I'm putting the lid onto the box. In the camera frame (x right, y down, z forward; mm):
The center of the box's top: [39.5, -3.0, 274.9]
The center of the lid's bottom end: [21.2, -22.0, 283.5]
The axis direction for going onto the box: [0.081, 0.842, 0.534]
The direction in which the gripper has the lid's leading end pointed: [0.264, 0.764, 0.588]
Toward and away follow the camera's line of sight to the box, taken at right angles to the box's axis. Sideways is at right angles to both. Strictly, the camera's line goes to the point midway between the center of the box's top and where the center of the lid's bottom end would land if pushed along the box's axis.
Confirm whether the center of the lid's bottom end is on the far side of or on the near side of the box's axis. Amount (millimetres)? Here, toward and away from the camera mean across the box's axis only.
16.0 mm to the far side
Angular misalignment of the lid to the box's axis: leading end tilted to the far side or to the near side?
far side
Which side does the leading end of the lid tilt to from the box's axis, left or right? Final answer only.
right
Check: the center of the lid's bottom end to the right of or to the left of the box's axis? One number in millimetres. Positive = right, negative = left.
-18.6
